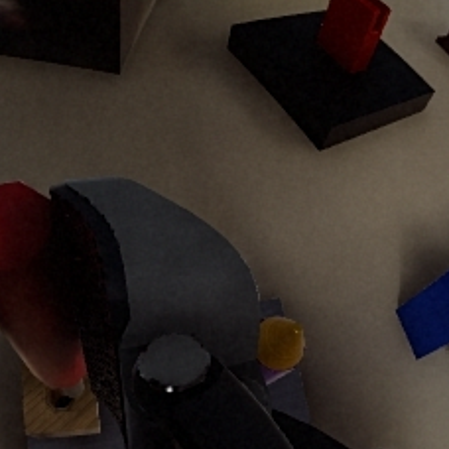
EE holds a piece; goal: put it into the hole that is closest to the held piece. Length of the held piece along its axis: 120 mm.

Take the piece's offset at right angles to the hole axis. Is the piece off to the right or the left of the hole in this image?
The right
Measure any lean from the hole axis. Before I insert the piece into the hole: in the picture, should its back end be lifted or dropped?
Dropped
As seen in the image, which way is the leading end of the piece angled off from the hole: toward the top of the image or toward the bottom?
bottom
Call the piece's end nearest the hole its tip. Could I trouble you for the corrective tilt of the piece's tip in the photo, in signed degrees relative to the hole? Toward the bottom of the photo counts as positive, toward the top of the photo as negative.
-3°
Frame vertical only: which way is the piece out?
Toward the top
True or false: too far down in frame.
False
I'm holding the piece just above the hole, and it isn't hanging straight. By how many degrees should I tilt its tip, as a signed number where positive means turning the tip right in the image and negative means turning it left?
-2°
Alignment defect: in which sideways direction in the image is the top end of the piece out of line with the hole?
Left
